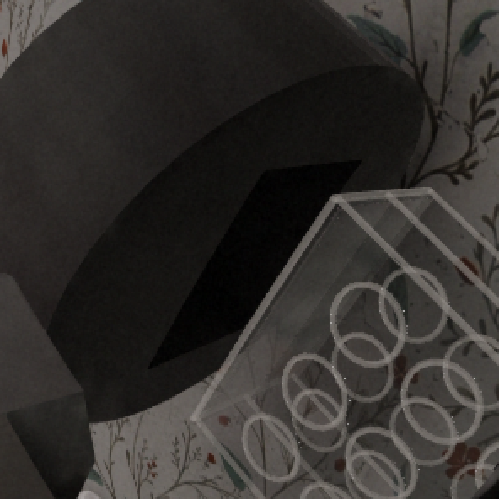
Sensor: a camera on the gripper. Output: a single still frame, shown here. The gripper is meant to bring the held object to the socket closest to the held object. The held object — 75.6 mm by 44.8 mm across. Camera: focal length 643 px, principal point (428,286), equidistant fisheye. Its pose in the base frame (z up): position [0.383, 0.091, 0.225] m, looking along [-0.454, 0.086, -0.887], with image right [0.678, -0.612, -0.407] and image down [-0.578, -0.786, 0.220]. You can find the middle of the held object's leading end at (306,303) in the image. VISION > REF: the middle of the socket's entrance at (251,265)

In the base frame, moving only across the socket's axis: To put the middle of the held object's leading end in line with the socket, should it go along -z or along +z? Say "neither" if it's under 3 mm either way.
-z
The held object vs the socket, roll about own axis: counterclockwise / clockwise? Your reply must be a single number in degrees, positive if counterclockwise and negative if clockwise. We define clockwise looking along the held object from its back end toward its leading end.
-1
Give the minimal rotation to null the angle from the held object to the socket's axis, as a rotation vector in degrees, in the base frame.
[4, 0, -2]
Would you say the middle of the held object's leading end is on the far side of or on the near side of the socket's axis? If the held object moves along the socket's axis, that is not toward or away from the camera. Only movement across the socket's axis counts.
near side
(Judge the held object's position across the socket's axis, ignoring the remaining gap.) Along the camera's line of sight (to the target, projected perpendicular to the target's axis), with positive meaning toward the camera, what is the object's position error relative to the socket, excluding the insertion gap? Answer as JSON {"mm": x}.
{"mm": 19.1}
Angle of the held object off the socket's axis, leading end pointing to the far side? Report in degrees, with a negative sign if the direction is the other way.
4
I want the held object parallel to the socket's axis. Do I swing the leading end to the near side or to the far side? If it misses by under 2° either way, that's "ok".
near side
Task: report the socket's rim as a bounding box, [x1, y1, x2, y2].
[146, 159, 363, 370]
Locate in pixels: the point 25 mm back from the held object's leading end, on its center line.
(372,374)
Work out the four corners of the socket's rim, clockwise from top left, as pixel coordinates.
(264,170), (363,159), (243,328), (146,370)
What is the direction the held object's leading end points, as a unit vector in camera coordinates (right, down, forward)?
[-0.69, -0.69, 0.22]
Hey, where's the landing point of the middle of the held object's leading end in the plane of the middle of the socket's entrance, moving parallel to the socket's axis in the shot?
(245,236)
